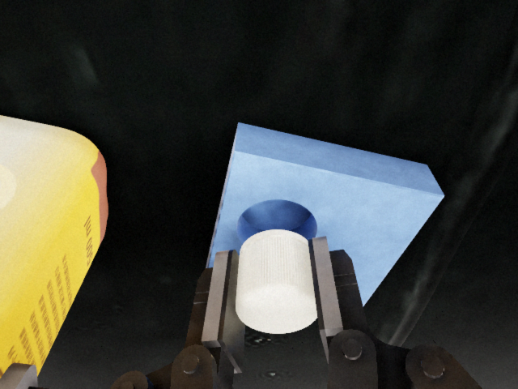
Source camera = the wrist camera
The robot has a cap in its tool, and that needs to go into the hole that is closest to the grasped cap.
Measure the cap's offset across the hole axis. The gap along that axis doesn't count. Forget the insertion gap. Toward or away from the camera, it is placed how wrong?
Too far away from the camera
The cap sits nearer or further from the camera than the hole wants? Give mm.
Further, 5.8 mm.
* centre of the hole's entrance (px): [276, 230]
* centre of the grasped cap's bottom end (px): [276, 255]
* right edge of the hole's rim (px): [317, 229]
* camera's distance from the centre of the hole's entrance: 14.7 cm
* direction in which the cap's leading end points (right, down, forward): [0.02, -0.63, 0.77]
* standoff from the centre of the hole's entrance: 8.1 mm
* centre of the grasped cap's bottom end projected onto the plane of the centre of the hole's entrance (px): [276, 240]
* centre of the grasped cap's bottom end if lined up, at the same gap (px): [276, 245]
